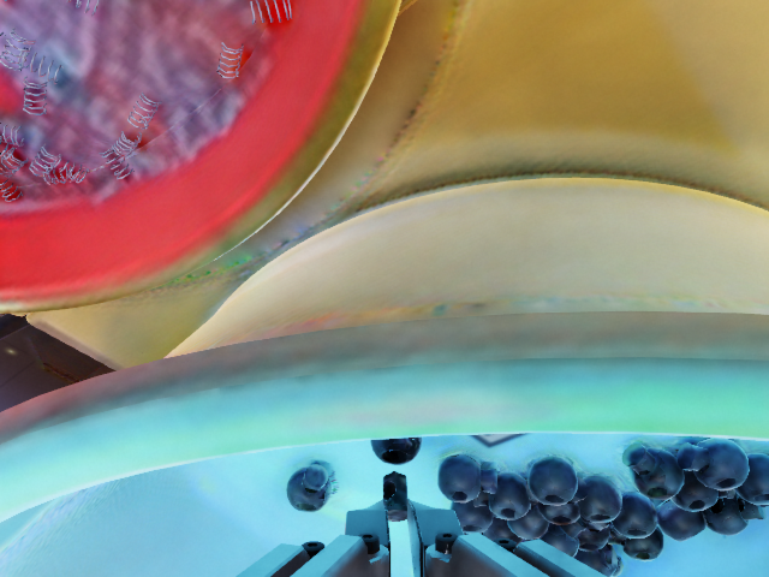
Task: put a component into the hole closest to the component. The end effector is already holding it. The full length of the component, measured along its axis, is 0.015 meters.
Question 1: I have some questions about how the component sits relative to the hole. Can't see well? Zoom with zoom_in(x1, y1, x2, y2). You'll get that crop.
zoom_in(340, 430, 470, 560)
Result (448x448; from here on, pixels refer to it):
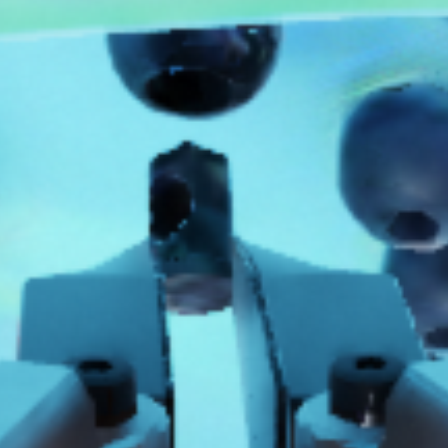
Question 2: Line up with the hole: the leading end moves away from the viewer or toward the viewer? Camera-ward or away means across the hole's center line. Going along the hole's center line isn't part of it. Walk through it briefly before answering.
Leading end at (188, 146), hole at (190, 91)
Gap along the axis ≈ 3.2 mm
Pushed straight in, it lands at (190, 117)
Its miss has a component of 25.5 px away from the viewer
Scale that way ≈ 4.86 px/mm
Offset = 25.5 / 4.86 = 5.2 mm
Final answer: toward
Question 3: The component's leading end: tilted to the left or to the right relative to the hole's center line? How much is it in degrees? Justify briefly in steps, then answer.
Leading end at (188, 146)
10 mm back along its center line: (191, 241)
If it were straight, that would be at (182, 241)
The difference has a component of 9.7 px to the right
At about 10.3 px/mm, that's 9.7 / 10.3 = 0.9 mm
Its back end leans asin(0.9 / 10) = 5° that way, so its leading end points to the left
Final answer: left, 5°
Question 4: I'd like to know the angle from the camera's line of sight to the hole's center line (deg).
62°
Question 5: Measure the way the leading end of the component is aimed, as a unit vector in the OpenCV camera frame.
[-0.02, -0.73, 0.68]
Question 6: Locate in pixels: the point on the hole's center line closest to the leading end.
(188, 121)
